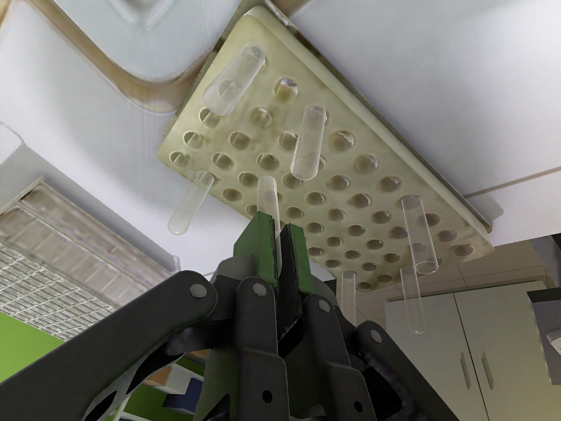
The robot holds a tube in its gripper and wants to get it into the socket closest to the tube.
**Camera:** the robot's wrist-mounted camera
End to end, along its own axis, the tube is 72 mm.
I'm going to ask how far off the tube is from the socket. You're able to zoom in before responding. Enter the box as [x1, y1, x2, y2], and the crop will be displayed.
[200, 140, 310, 250]
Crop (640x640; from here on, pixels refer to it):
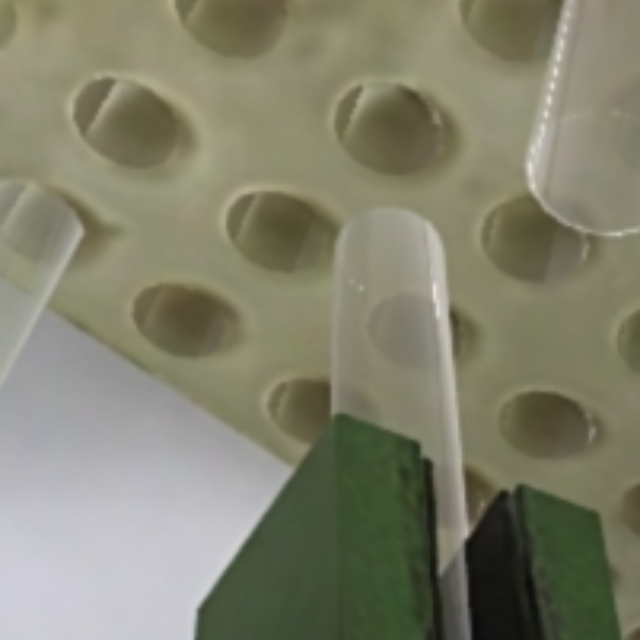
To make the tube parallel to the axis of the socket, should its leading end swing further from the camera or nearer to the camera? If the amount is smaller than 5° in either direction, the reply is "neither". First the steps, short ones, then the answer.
Leading end at (388, 252)
30 mm back along its center line: (394, 430)
If it were straight, that would be at (319, 460)
The difference has a component of 44.5 px nearer to the camera
At about 7.43 px/mm, that's 44.5 / 7.43 = 6.0 mm
Its tail end leans asin(6.0 / 30) = 12° that way, so its leading end points further from the camera
Answer: nearer
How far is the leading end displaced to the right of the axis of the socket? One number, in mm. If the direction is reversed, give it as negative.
4.3
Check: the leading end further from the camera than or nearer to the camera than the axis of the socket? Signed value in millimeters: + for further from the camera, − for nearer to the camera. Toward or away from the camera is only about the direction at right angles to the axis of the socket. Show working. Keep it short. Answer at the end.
Leading end at (388, 252), socket at (388, 129)
Gap along the axis ≈ 15.8 mm
Pushed straight in, it lands at (418, 162)
Its miss has a component of 20.8 px further from the camera
Scale that way ≈ 7.28 px/mm
Offset = 20.8 / 7.28 = 2.9 mm
Answer: 2.9
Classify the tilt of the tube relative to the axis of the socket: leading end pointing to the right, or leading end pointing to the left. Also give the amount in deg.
left, 10°
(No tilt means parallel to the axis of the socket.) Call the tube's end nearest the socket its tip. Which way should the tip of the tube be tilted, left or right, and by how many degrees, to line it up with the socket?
Right, 10 degrees
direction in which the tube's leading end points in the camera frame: [-0.06, -0.60, 0.80]
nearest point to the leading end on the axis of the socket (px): (355, 218)
